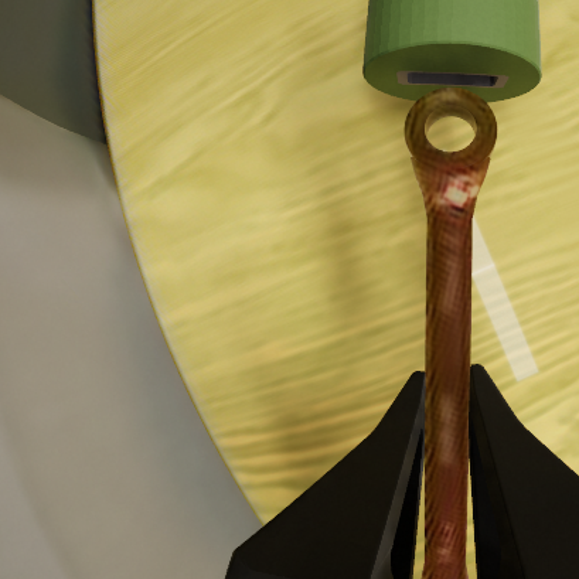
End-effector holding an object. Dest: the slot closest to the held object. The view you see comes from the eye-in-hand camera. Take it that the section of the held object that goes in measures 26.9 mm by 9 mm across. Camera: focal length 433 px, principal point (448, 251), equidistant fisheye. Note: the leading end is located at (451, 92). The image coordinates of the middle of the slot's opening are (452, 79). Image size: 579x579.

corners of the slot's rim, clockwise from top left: (406, 72), (498, 76), (493, 86), (407, 83)
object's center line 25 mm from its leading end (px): (450, 170)
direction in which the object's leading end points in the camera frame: [0.01, -1.00, 0.10]
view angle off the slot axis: 70°
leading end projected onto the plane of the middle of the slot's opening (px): (451, 75)

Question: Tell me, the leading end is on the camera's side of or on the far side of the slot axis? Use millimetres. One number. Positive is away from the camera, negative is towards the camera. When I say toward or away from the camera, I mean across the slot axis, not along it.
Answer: -3.8

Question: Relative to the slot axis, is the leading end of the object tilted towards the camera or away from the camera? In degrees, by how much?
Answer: 8° away
